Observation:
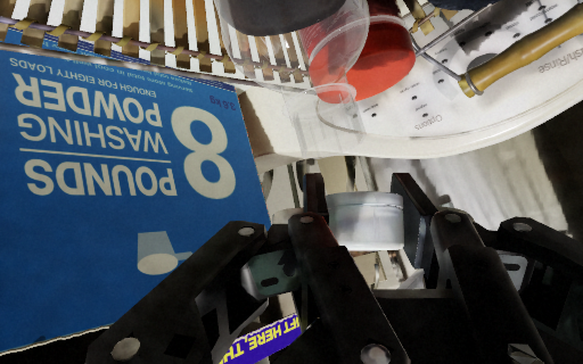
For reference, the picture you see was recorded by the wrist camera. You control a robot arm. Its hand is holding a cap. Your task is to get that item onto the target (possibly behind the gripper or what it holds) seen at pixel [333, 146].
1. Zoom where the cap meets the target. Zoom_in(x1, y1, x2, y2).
zoom_in(240, 80, 450, 290)
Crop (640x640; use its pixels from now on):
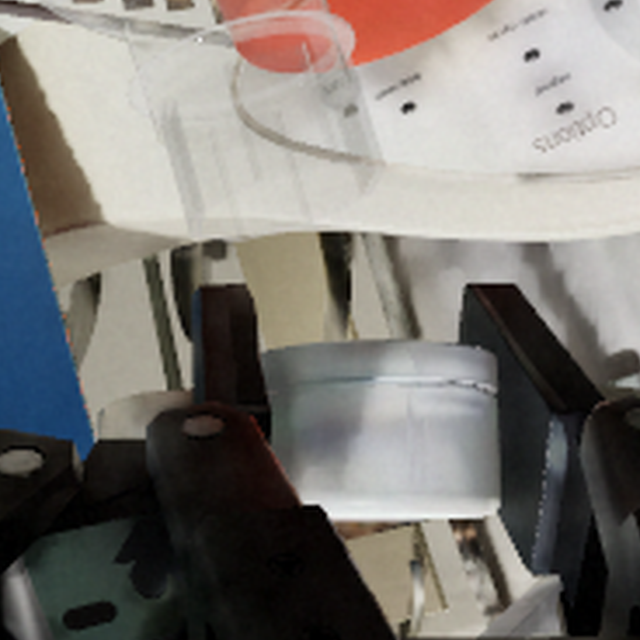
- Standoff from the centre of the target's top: 22.0 mm
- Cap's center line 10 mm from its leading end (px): [371, 439]
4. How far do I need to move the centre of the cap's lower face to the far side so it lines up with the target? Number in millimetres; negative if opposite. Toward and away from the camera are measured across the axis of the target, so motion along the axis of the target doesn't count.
-2.9
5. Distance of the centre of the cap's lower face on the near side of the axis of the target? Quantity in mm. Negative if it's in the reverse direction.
-2.9
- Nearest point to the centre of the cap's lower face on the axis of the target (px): [333, 366]
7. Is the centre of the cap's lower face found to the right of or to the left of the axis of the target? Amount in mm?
Right, 4.4 mm
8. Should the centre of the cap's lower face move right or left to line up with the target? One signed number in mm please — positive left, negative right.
4.4
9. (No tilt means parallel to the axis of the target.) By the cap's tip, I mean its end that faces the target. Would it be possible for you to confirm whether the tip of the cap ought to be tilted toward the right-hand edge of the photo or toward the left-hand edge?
It ought to be tilted toward the left-hand edge.
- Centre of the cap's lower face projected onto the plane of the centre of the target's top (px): [320, 200]
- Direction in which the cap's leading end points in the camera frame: [0.00, -0.98, 0.20]
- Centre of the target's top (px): [285, 204]
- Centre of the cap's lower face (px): [368, 360]
